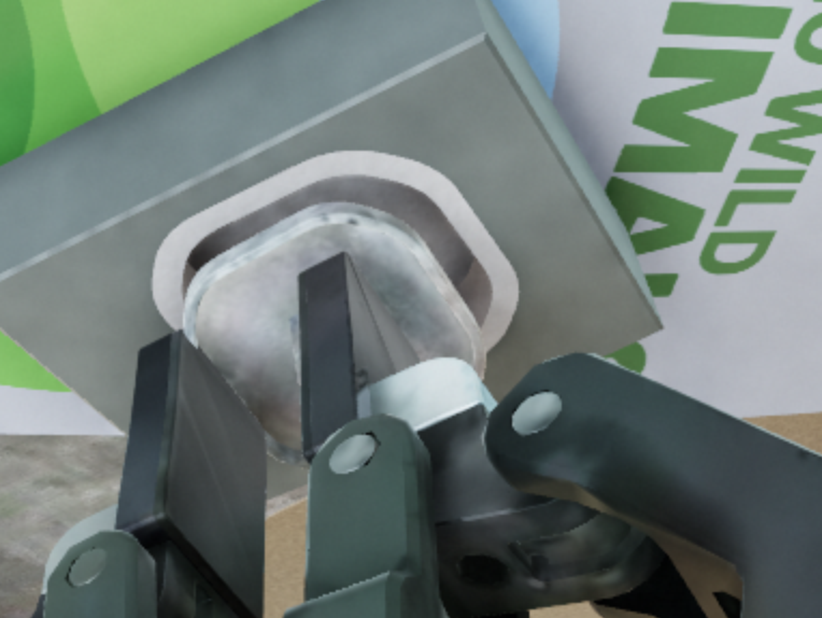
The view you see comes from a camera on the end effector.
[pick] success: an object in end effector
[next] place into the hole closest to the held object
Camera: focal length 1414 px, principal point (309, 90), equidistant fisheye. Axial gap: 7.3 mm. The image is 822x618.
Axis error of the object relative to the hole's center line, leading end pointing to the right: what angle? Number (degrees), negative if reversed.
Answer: +0.3

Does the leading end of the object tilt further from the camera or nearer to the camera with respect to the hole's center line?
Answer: further

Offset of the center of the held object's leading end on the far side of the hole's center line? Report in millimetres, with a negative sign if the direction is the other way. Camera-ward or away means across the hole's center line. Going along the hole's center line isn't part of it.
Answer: -0.5

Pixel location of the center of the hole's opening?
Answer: (341, 296)

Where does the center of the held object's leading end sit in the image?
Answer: (335, 337)

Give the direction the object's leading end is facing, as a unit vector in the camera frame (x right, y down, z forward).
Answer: [-0.08, -0.44, 0.89]

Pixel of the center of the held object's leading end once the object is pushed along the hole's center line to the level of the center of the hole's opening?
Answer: (328, 295)
